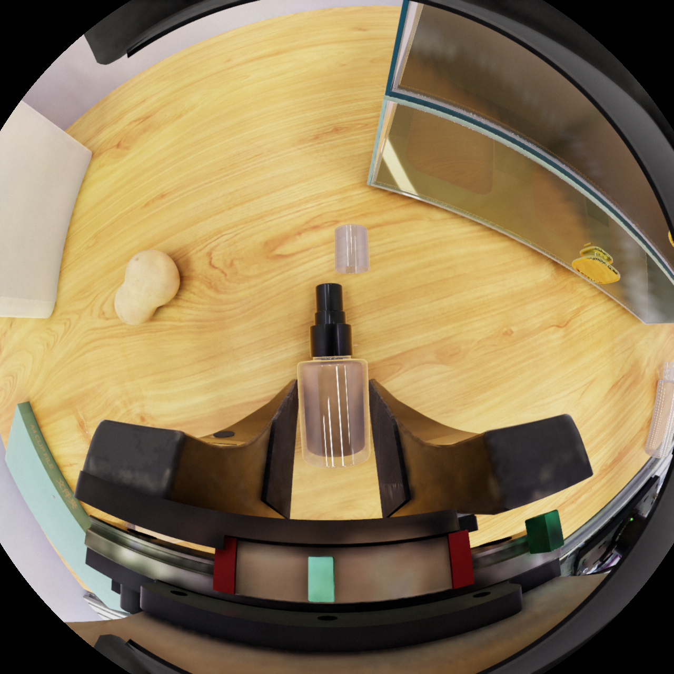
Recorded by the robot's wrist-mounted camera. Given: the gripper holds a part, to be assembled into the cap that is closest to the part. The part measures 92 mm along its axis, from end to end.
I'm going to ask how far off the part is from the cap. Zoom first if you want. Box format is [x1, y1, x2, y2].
[250, 250, 390, 390]
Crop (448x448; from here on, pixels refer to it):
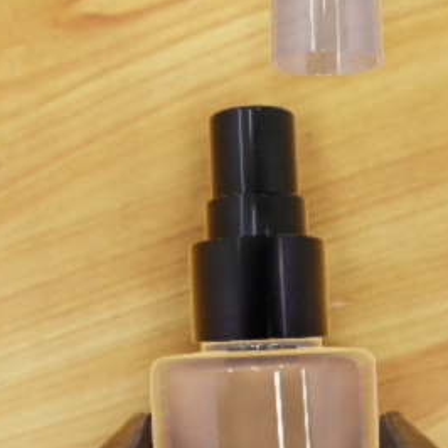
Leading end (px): (251, 115)
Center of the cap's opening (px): (326, 63)
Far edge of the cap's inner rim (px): (324, 75)
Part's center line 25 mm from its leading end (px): (258, 263)
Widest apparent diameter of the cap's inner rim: 103 px
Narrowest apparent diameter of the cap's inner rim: 24 px
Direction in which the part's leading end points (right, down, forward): [-0.04, -1.00, 0.07]
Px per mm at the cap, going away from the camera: 1.4
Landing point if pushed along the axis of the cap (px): (251, 62)
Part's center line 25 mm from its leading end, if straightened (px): (254, 264)
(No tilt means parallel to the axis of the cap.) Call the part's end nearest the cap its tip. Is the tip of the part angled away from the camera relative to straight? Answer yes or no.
yes
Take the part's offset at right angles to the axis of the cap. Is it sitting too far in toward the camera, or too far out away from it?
Too far in toward the camera
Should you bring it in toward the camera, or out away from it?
Out away from it
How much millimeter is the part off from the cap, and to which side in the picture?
12.8 mm to the left
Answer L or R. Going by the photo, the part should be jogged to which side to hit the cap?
R
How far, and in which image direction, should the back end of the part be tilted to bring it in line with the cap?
1.5° to the left
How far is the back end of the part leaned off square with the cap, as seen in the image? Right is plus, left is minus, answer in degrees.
1.5°
